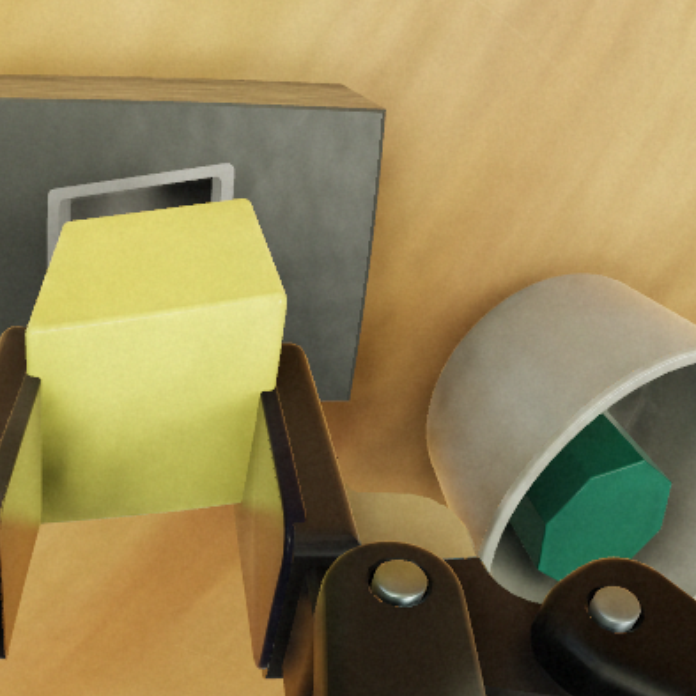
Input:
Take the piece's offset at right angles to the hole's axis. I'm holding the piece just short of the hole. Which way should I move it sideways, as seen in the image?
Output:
Left.
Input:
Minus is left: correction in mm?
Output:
-2.9 mm
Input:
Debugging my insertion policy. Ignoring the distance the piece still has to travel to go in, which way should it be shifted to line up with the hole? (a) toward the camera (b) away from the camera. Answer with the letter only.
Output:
b
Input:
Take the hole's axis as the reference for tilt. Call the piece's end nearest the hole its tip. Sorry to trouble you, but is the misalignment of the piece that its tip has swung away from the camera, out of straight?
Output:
No
